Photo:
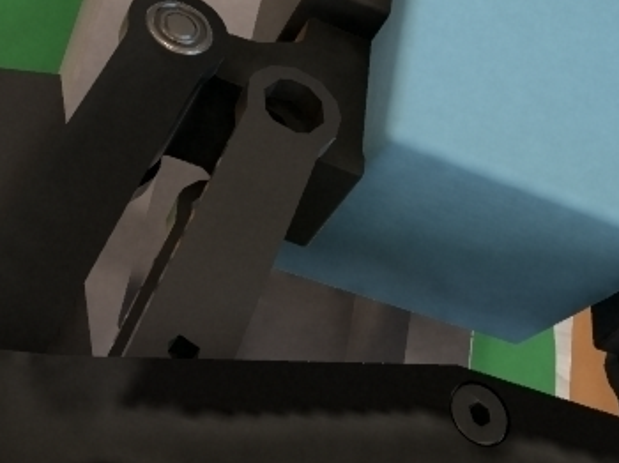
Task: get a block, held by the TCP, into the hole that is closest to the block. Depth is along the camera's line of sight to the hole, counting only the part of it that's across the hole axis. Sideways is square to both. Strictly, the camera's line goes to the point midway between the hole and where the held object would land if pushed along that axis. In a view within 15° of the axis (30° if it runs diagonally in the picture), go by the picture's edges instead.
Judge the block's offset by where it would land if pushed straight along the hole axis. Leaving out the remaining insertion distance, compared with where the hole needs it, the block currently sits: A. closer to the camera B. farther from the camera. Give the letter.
B
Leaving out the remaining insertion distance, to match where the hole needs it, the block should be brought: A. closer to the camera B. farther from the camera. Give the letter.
A
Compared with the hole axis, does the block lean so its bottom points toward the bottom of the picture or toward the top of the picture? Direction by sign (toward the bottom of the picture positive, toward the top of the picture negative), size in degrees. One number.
-1
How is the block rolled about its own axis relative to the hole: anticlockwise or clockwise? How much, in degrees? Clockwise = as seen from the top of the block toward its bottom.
0 deg
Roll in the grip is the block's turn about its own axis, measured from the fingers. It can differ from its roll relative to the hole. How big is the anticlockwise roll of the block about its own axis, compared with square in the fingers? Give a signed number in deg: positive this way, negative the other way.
1
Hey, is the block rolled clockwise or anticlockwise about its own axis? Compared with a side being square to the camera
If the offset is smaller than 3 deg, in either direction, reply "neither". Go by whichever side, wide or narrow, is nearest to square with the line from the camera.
anticlockwise
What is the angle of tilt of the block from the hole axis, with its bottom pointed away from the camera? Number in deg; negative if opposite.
1
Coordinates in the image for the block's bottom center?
(410,180)
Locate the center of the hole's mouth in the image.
(288,238)
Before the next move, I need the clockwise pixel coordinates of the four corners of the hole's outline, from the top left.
(184,74), (429,163), (398,411), (114,331)
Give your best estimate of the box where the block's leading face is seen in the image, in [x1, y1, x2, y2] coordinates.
[252, 17, 539, 349]
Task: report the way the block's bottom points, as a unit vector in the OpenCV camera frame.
[-0.46, 0.40, 0.79]
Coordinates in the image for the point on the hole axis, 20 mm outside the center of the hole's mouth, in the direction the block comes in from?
(365,162)
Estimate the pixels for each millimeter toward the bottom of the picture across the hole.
9.2
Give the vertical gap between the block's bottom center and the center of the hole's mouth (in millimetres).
10.5 mm
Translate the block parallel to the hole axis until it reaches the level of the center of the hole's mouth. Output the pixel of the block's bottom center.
(369,217)
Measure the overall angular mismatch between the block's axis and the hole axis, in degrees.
1 deg
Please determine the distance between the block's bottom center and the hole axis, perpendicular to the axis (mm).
10.6 mm
